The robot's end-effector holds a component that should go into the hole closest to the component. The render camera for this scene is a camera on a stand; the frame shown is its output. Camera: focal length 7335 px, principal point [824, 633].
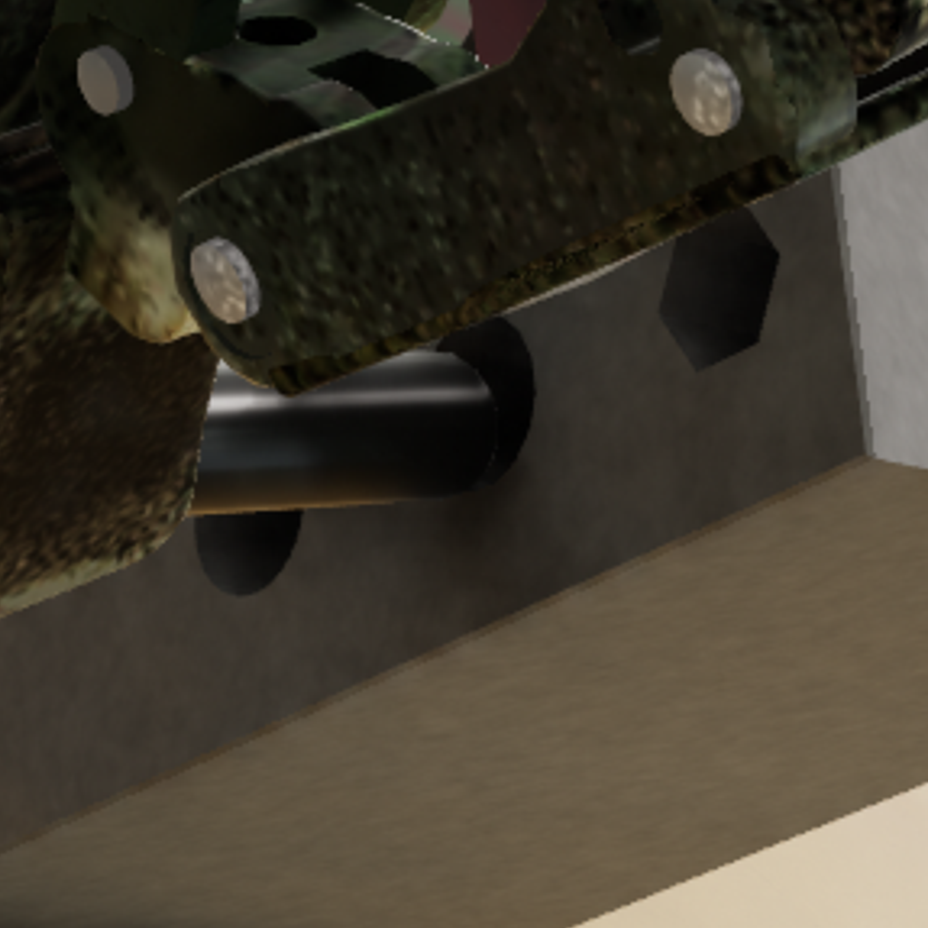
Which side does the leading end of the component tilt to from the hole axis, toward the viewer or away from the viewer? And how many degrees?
14.6 deg away

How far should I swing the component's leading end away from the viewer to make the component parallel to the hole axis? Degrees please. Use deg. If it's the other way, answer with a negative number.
-14.6

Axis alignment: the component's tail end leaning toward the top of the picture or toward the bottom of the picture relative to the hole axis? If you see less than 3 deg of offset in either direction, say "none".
down

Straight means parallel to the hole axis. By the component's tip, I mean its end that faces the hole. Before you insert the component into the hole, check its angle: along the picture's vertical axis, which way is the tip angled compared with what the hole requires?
Up

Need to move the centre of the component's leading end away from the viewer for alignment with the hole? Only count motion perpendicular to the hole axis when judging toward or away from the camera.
no

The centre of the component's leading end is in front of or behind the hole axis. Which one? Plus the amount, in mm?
0.9 mm behind

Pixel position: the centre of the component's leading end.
[450, 424]

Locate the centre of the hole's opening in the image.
[475, 402]

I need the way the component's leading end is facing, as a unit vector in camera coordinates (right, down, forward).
[0.55, -0.05, 0.83]

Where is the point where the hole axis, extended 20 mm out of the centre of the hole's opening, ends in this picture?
[264, 359]

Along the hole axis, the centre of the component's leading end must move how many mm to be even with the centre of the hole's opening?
1.1 mm

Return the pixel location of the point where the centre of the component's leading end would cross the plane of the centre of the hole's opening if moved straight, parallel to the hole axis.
[462, 427]

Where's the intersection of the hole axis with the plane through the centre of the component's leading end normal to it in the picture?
[464, 399]

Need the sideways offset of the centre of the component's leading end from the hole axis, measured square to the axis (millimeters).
2.2
